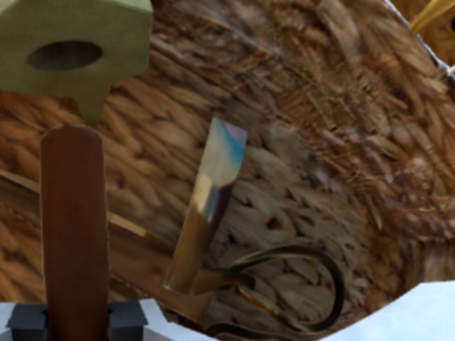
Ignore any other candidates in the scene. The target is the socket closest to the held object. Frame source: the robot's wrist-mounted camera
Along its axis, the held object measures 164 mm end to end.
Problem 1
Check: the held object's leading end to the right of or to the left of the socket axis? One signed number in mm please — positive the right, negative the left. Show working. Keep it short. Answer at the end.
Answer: Leading end at [70, 126], socket at [64, 56]
Gap along the axis ≈ 24.7 mm
Pushed straight in, it lands at [65, 48]
Its miss has a component of 1.3 px to the right
Scale that way ≈ 3.37 px/mm
Offset = 1.3 / 3.37 = 0.4 mm
Answer: 0.4
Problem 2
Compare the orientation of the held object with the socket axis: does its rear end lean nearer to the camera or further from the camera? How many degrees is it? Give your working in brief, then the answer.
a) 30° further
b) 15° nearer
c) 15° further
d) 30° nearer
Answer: If it were straight, the held object would be seen about 69° from end-on
It's seen about 84° from end-on
Its rear end leans 84 - 69 = 15° further from the camera, so its leading end points nearer to the camera
Answer: c
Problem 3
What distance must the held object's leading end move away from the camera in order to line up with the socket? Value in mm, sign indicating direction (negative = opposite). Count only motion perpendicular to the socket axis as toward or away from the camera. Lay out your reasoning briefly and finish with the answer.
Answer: Leading end at [70, 126], socket at [64, 56]
Gap along the axis ≈ 24.7 mm
Pushed straight in, it lands at [65, 48]
Its miss has a component of 8.2 px nearer to the camera
Scale that way ≈ 1.89 px/mm
Offset = 8.2 / 1.89 = 4.3 mm
Answer: 4.3
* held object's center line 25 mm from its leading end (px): [73, 222]
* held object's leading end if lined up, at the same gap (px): [69, 132]
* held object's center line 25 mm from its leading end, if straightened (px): [76, 225]
